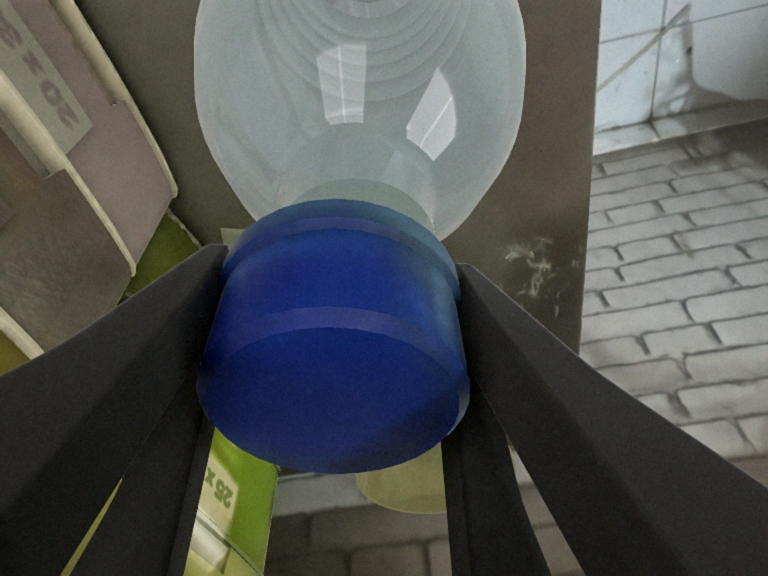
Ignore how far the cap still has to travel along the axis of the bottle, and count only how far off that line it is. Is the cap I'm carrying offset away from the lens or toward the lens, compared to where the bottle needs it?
It's offset away from the lens.
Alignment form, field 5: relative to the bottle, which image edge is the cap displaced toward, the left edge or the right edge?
Left edge
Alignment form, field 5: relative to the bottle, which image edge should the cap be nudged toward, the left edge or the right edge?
Right edge
